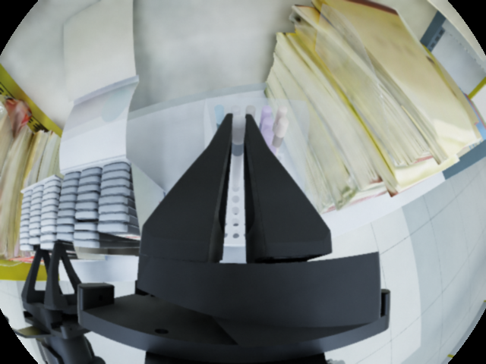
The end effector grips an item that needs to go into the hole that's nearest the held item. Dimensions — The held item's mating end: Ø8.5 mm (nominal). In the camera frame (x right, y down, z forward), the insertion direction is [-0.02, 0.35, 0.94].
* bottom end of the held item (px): (235, 184)
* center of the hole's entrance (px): (235, 188)
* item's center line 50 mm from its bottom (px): (236, 171)
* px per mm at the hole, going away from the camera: 0.8
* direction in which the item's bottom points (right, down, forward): [-0.05, 0.26, 0.97]

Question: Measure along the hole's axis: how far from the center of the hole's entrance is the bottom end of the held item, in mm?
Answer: Hard to tell from this far: about 0 to 11 mm. A closer look would settle it.
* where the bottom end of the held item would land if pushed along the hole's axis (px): (235, 185)
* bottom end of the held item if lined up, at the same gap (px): (235, 187)
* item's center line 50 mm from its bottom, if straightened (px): (234, 167)

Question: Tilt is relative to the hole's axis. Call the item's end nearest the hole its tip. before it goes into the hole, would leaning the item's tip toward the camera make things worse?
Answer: no

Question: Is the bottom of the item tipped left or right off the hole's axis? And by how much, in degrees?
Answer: left, 1.5 degrees
